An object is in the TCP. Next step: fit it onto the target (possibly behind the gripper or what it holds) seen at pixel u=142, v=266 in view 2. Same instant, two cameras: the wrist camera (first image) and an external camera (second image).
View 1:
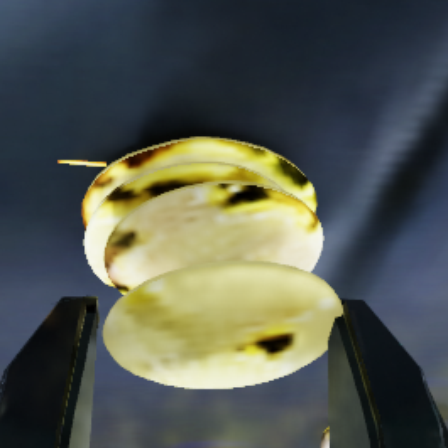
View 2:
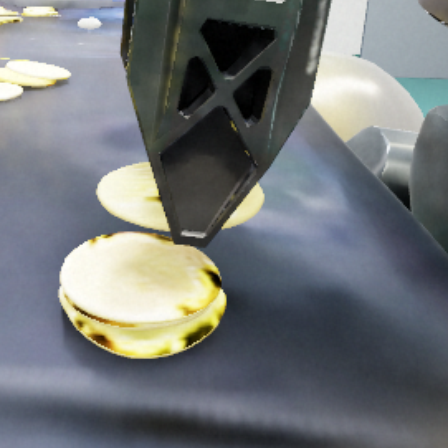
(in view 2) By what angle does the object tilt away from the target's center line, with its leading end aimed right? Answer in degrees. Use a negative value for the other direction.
0.7

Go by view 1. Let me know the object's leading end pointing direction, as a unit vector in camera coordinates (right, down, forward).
[-0.13, -0.85, 0.51]

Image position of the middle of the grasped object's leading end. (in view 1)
[223, 318]

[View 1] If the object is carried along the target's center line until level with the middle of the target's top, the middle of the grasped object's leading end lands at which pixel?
[213, 232]

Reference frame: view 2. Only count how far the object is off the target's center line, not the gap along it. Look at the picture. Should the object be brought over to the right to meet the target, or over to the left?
left

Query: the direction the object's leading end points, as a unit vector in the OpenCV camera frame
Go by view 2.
[-0.01, 0.94, 0.33]

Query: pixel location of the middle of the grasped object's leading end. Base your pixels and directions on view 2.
[179, 199]

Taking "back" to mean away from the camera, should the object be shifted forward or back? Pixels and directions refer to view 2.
forward

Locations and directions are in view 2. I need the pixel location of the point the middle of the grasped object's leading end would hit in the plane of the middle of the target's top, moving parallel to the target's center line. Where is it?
[177, 264]

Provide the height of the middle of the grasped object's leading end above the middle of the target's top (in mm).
14.7 mm

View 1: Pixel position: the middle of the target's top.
[214, 260]

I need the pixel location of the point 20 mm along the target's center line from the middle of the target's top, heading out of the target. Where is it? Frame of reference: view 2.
[143, 176]
